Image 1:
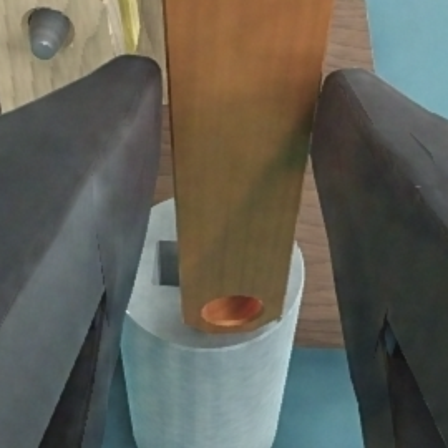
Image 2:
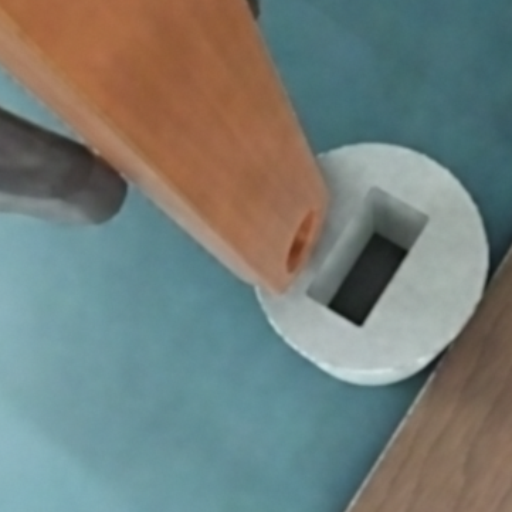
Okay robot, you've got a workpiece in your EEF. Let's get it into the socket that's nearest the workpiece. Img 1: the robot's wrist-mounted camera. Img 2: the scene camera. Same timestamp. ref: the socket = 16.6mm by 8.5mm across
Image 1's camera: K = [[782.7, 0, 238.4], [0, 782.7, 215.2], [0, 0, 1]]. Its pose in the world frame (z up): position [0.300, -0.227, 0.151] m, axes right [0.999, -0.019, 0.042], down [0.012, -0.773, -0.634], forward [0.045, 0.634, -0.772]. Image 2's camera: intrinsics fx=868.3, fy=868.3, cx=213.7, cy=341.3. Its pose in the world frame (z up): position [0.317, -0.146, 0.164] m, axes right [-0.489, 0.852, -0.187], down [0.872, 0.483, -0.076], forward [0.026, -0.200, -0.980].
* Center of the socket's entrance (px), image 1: [207, 264]
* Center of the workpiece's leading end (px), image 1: [230, 315]
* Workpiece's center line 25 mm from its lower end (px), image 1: [235, 218]
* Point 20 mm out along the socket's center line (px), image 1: [209, 177]
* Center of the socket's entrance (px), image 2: [366, 256]
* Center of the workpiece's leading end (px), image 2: [290, 244]
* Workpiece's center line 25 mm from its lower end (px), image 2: [248, 187]
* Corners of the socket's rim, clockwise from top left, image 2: [373, 184], [431, 217], [360, 329], [303, 294]
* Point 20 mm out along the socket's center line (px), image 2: [364, 223]
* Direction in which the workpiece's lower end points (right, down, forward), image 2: [0.25, 0.13, 0.96]
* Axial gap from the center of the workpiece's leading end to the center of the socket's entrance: 0.05 cm
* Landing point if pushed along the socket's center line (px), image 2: [290, 245]
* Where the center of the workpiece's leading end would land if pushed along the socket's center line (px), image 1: [230, 317]
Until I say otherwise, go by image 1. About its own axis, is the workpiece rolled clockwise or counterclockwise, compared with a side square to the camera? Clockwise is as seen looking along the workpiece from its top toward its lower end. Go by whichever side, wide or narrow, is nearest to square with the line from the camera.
Counterclockwise
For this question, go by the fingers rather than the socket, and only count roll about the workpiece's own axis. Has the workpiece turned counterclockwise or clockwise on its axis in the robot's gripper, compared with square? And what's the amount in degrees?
7° counterclockwise
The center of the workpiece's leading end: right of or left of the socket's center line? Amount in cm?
0.36 cm right
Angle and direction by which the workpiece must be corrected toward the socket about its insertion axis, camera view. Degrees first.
7° clockwise
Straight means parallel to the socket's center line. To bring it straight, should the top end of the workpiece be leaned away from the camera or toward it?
Lean it 5 degrees away from the camera.
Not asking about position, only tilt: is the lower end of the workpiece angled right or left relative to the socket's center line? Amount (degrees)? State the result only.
1° right
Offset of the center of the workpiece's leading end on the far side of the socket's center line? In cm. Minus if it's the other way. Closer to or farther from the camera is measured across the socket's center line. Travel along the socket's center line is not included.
-0.92
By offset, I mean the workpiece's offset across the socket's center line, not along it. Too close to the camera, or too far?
Too close.
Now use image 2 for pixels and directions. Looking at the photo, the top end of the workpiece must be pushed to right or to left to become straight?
right
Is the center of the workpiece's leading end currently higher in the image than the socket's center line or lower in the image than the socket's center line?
Higher
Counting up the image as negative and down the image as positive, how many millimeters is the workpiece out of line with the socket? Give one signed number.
-1.8 mm
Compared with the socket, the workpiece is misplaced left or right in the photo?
Left
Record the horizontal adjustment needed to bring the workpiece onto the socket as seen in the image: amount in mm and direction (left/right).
9.7 mm right
